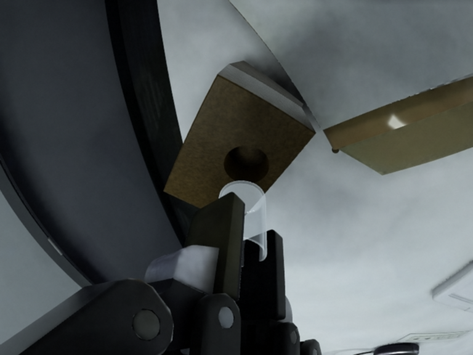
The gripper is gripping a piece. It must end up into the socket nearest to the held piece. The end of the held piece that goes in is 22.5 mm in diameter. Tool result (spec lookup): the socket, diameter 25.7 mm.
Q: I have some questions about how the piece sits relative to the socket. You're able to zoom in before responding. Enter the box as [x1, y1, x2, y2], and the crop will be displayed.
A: [200, 120, 320, 240]
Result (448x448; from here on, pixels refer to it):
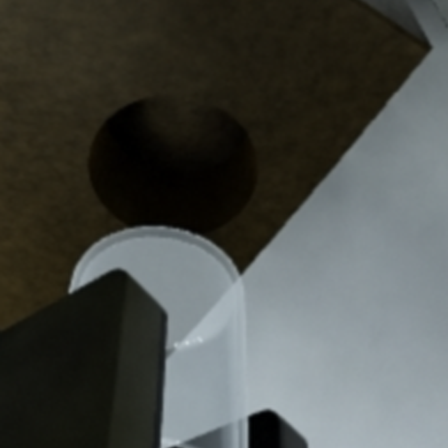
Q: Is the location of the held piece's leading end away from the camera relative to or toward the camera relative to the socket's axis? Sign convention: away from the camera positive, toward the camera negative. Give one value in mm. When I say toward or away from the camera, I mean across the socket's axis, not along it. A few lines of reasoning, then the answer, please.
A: Leading end at (158, 290), socket at (172, 170)
Gap along the axis ≈ 24.2 mm
Pushed straight in, it lands at (168, 182)
Its miss has a component of 11.7 px away from the camera
Scale that way ≈ 5.48 px/mm
Offset = 11.7 / 5.48 = 2.1 mm
Final answer: 2.1
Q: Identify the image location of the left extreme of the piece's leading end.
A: (72, 281)
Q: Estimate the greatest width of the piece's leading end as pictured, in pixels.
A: 171 px
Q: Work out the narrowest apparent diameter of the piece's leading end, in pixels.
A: 125 px
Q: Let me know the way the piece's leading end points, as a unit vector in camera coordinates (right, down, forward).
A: [0.09, -0.61, 0.78]
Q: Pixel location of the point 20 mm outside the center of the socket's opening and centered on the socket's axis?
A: (164, 256)
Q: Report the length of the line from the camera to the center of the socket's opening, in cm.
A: 11.9 cm
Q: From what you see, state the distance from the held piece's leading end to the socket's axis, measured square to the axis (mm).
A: 2.2 mm
